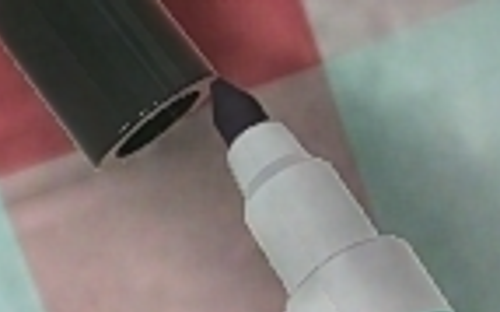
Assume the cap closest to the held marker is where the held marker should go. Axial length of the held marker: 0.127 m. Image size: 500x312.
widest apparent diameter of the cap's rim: 104 px
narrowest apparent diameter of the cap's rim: 18 px
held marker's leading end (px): (215, 81)
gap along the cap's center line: 1 mm
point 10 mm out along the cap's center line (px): (218, 202)
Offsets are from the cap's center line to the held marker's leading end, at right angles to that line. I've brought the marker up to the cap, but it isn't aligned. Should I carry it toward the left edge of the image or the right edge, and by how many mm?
The left edge, 7 mm
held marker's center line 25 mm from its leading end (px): (339, 272)
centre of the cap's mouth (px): (158, 124)
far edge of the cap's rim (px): (164, 131)
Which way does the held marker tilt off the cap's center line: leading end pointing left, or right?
right
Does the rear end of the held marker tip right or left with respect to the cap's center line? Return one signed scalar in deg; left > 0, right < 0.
4
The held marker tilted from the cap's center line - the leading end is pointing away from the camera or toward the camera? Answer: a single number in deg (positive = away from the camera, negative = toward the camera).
21
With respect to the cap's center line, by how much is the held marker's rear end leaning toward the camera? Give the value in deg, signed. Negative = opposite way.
21
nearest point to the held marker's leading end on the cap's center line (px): (163, 131)
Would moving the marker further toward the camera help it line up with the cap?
No
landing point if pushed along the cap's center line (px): (209, 74)
